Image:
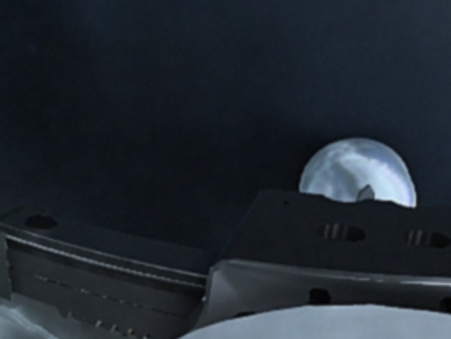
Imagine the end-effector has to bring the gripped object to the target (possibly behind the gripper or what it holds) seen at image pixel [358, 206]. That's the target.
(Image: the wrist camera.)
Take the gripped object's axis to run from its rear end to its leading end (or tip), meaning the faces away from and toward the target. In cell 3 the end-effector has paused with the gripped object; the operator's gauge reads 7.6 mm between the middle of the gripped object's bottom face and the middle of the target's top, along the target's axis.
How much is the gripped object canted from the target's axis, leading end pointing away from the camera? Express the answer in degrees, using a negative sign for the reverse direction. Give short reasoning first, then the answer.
Leading end at [361, 211]
10 mm back along its center line: [360, 228]
If it were straight, that would be at [364, 228]
The difference has a component of 0.6 px closer to the camera
At about 2.99 px/mm, that's 0.6 / 2.99 = 0.2 mm
Its rear end leans asin(0.2 / 10) = 1° that way, so its leading end points farther from the camera
Final answer: 1
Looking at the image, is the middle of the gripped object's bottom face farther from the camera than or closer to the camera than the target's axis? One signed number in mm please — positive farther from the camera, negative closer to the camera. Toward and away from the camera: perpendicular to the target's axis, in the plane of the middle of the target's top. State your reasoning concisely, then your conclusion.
Leading end at [361, 211], target at [358, 206]
Gap along the axis ≈ 7.6 mm
Pushed straight on, it lands at [359, 199]
Its miss has a component of 7.0 px closer to the camera
Scale that way ≈ 2.78 px/mm
Offset = 7.0 / 2.78 = 2.5 mm
Final answer: -2.5
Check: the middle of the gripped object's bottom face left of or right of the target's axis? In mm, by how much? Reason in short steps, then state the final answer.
Leading end at [361, 211], target at [358, 206]
Gap along the axis ≈ 7.6 mm
Pushed straight on, it lands at [359, 199]
Its miss has a component of 2.1 px right
Scale that way ≈ 3.23 px/mm
Offset = 2.1 / 3.23 = 0.7 mm
Final answer: right, 0.7 mm
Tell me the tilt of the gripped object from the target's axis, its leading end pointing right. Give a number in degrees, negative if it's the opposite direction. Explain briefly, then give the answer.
Leading end at [361, 211]
10 mm back along its center line: [360, 228]
If it were straight, that would be at [364, 228]
The difference has a component of 4.4 px left
At about 3.58 px/mm, that's 4.4 / 3.58 = 1.2 mm
Its rear end leans asin(1.2 / 10) = 7° that way, so its leading end points right
Final answer: 7
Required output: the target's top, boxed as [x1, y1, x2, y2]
[301, 154, 414, 253]
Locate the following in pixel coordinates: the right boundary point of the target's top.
[414, 195]
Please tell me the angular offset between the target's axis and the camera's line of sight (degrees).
29 degrees
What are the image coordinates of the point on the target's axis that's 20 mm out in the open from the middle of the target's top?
[364, 240]
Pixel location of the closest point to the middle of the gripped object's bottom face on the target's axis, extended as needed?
[360, 218]
